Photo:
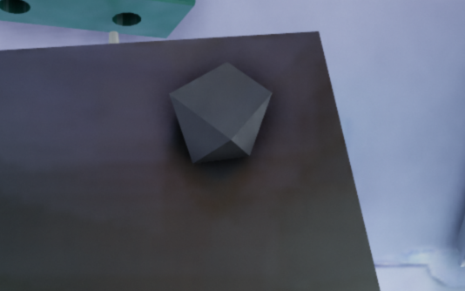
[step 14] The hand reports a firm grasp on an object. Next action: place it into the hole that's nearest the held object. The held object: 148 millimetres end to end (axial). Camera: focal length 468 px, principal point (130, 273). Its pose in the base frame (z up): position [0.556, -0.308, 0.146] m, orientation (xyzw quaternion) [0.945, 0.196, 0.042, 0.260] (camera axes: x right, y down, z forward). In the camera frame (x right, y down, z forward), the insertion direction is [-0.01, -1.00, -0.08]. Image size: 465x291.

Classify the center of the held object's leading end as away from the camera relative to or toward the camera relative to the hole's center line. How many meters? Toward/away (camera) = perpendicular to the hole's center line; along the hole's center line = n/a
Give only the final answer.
0.0000 m

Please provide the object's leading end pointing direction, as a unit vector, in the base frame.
[-0.39, 0.76, -0.52]

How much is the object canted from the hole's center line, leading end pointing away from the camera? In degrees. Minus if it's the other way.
6

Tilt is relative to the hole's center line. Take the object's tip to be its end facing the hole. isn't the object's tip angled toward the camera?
no

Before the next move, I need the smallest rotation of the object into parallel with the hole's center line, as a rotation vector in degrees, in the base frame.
[5, 2, -2]

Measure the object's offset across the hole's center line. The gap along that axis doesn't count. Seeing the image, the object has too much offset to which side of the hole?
The left

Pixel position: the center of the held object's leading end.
(113, 33)

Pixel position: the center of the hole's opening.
(126, 19)

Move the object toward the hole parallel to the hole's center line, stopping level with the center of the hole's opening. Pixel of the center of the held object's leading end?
(113, 19)

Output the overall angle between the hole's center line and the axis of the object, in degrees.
6°
